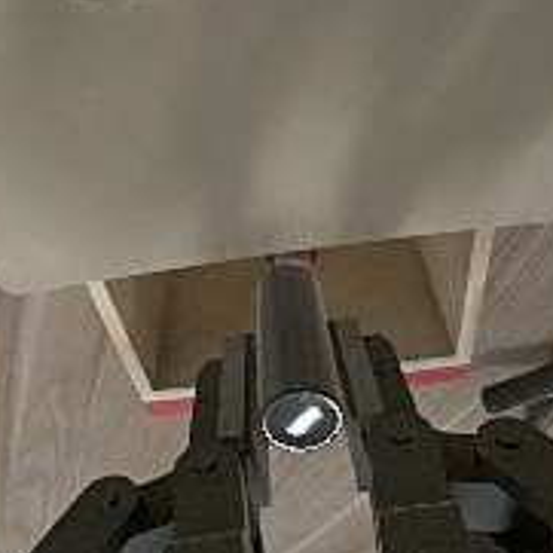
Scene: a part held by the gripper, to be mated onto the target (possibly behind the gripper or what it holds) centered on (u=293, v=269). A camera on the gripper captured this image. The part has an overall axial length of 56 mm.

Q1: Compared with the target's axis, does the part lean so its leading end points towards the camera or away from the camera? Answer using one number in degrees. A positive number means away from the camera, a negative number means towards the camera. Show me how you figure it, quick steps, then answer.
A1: Leading end at x=288, y=291
50 mm back along its center line: x=300, y=403
If it were straight, that would be at x=299, y=438
The difference has a component of 29.2 px towards the camera
At about 2.5 px/mm, that's 29.2 / 2.5 = 11.7 mm
Its rear end leans asin(11.7 / 50) = 14° that way, so its leading end points away from the camera
Answer: 14
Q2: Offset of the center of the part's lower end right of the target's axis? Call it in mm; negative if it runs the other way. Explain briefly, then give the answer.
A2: Leading end at x=288, y=291, target at x=293, y=269
Gap along the axis ≈ 12.6 mm
Pushed straight on, it lands at x=285, y=264
Its miss has a component of 6.6 px left
Scale that way ≈ 3.25 px/mm
Offset = 6.6 / 3.25 = 2.0 mm
Answer: -2.0
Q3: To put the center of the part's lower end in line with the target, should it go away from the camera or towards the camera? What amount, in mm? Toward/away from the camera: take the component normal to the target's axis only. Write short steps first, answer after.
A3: Leading end at x=288, y=291, target at x=293, y=269
Gap along the axis ≈ 12.6 mm
Pushed straight on, it lands at x=285, y=264
Its miss has a component of 5.8 px towards the camera
Scale that way ≈ 2.48 px/mm
Offset = 5.8 / 2.48 = 2.3 mm
Answer: Away, 2.3 mm
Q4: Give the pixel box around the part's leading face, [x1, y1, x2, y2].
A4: [256, 263, 320, 319]
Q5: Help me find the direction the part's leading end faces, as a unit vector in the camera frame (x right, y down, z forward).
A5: [-0.07, -0.54, 0.84]
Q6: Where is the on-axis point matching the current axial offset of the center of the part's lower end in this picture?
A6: x=295, y=297
